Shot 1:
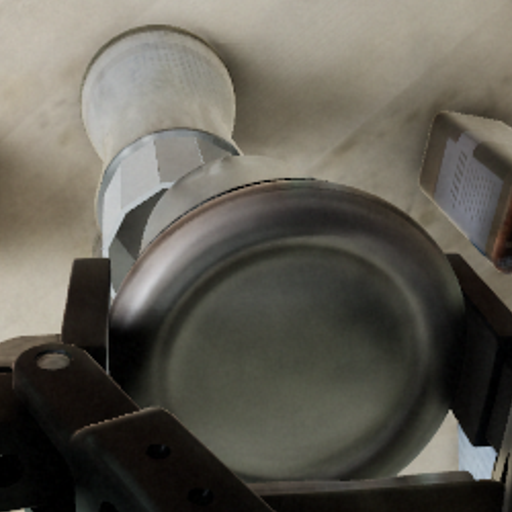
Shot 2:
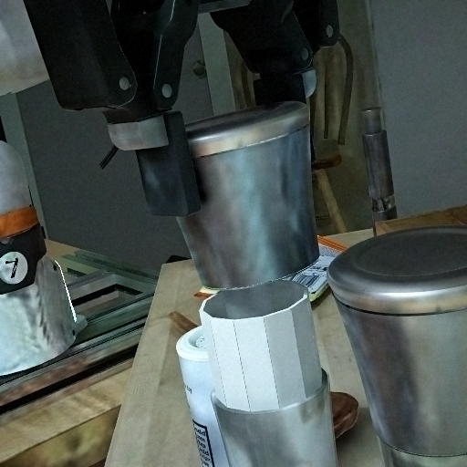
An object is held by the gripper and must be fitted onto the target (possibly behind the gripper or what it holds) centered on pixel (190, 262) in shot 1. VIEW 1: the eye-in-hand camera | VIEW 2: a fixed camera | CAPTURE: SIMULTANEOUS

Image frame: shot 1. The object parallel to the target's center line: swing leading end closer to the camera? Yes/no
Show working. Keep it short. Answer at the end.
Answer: If it were straight, the object would be seen about 25° from end-on
It's seen about 21° from end-on
Its rear end leans 25 - 21 = 4° closer to the camera, so its leading end points farther from the camera
Answer: Yes
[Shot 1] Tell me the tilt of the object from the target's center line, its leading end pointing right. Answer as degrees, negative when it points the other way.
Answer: -1
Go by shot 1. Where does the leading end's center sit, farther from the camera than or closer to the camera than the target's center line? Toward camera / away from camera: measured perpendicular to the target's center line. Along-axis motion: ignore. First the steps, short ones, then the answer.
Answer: Shot 1: leading end at (244, 255), target at (190, 262)
Shot 2: leading end at (260, 269), target at (253, 299)
Let g be the gap along the axis, d the offset away from shot 1's camera, and s the offset to the right in shot 1
s ≈ 12.9 mm
In shot 1 it looks 1.0 mm out along the axis: 0.42 g + 0.91 d - 0.07 s = 1.0
In shot 2 it looks 11.2 mm out along the axis: 0.94 g - 0.16 d + 0.3 s = 11.2
Solving: g = 7.6 mm, d = -1.4 mm
Answer: Closer
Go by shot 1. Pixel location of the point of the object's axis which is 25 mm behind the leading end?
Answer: (261, 295)
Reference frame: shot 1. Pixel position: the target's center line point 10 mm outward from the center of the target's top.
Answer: (193, 279)
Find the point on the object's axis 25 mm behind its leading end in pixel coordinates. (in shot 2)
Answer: (245, 208)
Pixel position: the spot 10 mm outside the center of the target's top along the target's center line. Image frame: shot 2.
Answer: (249, 274)
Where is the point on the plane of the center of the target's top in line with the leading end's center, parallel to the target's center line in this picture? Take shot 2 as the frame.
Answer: (263, 287)
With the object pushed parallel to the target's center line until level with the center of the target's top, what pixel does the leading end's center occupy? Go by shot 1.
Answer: (239, 242)
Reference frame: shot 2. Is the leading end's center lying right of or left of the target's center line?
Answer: Right
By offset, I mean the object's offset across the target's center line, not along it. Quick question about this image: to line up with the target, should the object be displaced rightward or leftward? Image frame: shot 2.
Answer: It should be displaced leftward.
